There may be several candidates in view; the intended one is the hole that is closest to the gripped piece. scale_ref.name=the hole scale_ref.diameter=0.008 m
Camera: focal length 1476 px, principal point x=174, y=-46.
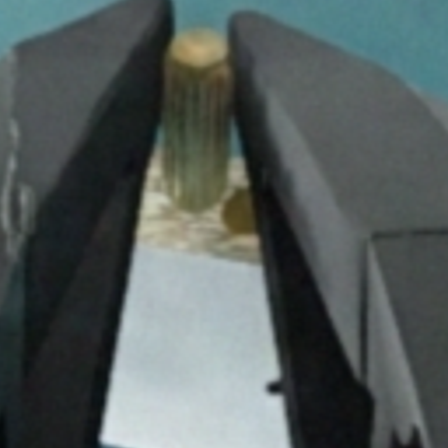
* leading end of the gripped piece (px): x=194, y=196
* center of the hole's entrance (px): x=252, y=210
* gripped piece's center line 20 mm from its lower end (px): x=198, y=76
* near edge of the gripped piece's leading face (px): x=201, y=219
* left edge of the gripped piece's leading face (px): x=164, y=201
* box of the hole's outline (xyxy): [220, 185, 285, 236]
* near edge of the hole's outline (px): x=262, y=234
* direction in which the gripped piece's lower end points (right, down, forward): [-0.02, 0.76, 0.65]
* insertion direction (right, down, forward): [0.26, 0.75, 0.60]
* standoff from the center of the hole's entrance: 6.3 mm
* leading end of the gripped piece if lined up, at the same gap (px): x=240, y=176
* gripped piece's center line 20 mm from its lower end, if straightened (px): x=149, y=77
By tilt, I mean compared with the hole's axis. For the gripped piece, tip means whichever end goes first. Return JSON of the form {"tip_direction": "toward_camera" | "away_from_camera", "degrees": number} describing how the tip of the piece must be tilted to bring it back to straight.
{"tip_direction": "toward_camera", "degrees": 6}
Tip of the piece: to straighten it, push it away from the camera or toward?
Toward
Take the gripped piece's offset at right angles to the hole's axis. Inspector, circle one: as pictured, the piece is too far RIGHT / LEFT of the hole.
Left
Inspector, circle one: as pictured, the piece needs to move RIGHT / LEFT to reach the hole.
Right
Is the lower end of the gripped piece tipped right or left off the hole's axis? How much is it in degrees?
left, 15 deg
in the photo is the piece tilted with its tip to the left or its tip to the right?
left
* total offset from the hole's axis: 6.0 mm
